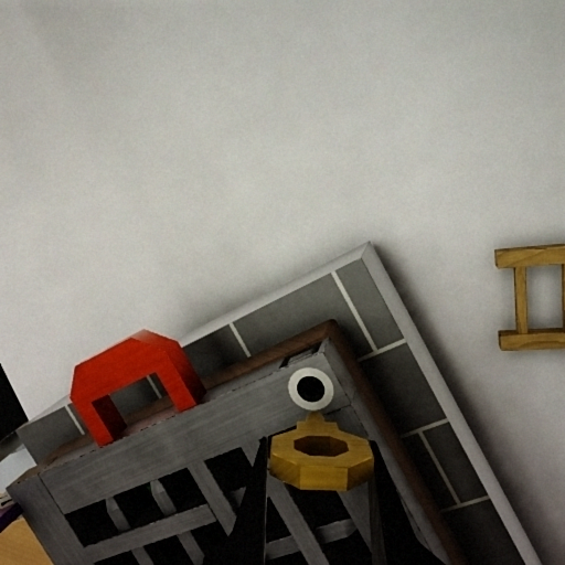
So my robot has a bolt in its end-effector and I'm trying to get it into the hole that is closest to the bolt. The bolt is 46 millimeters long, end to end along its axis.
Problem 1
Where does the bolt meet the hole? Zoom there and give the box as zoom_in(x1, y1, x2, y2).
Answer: zoom_in(240, 350, 400, 510)
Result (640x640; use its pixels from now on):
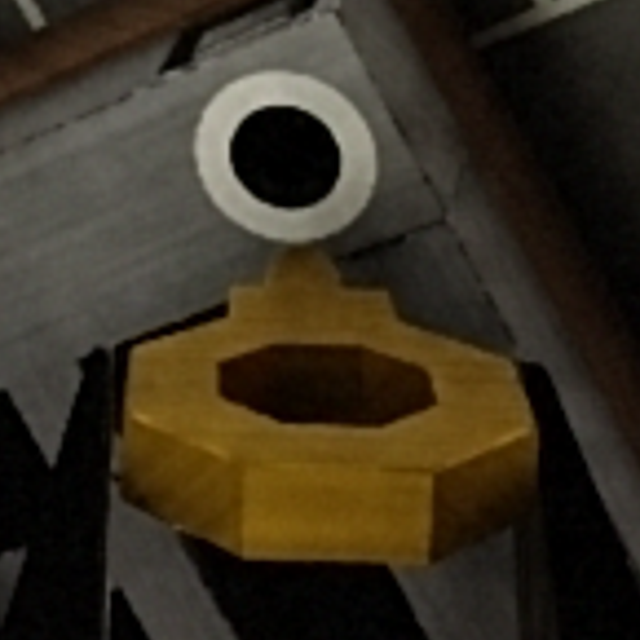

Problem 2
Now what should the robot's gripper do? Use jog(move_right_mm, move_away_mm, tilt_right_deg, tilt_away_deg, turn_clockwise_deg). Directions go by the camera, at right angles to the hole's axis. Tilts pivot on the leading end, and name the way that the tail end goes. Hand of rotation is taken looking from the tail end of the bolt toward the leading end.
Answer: jog(-4.5, -6.9, -9, 15, 0)
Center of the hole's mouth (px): x=285, y=157
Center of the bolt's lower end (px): x=300, y=268
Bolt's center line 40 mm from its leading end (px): x=331, y=476
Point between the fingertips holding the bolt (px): x=319, y=370
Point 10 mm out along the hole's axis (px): x=260, y=214
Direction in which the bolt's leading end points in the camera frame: [0.01, -0.06, 1.00]
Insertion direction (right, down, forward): [0.24, -0.24, 0.94]
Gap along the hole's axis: 3.4 mm
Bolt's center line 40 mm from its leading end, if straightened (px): x=182, y=580
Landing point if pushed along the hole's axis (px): x=307, y=248
